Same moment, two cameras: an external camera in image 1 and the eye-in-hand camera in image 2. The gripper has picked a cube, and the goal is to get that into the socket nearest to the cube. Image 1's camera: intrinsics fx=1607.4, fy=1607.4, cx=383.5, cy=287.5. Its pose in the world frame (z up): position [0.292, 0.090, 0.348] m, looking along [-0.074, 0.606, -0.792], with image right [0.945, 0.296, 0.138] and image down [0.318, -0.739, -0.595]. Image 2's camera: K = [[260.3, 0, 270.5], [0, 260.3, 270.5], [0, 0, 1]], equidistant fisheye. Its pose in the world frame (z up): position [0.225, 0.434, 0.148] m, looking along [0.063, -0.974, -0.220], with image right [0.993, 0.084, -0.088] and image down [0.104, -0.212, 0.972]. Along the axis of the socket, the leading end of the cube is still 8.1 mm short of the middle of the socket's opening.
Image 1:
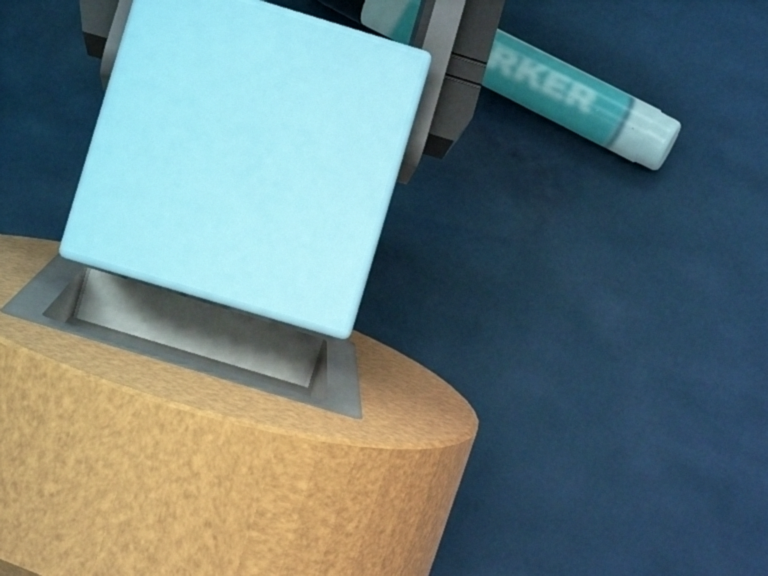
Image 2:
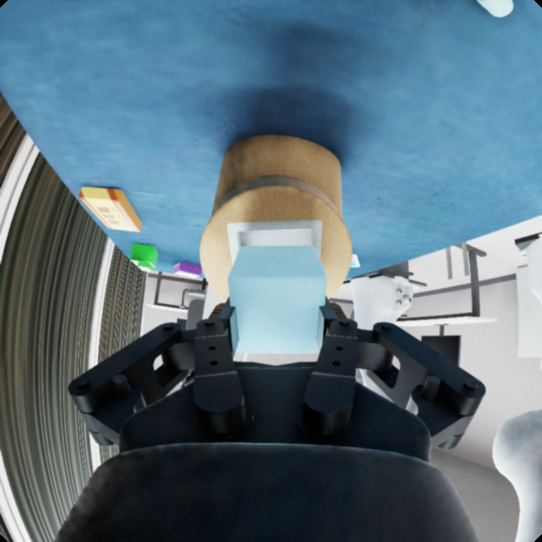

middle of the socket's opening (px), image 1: [196, 328]
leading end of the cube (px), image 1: [209, 297]
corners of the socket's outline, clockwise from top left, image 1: [84, 266], [326, 339], [327, 401], [40, 315]
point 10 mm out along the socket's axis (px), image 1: [212, 278]
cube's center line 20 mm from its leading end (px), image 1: [241, 191]
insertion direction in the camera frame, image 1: [-0.30, 0.94, 0.16]
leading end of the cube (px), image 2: [277, 279]
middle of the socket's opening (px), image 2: [276, 262]
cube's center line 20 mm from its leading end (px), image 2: [277, 292]
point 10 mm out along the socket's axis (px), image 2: [276, 270]
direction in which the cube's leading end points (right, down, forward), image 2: [0.02, -0.40, 0.91]
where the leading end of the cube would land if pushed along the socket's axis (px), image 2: [277, 272]
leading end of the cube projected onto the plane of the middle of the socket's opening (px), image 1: [196, 339]
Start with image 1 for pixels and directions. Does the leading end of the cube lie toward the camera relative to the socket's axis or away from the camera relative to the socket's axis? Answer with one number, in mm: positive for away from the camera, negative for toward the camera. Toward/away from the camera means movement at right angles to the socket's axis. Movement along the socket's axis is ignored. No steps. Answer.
-9
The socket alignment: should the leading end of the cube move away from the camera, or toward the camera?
away
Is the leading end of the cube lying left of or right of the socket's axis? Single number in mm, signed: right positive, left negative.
1
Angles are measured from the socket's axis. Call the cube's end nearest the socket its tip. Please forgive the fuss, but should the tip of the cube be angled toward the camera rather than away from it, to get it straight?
No
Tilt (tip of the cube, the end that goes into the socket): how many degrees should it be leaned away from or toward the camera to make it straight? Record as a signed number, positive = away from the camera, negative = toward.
10°
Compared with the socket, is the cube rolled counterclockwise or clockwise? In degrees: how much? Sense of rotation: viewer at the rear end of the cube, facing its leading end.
1 degree clockwise
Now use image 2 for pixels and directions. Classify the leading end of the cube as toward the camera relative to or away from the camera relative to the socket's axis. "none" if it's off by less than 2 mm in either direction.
away
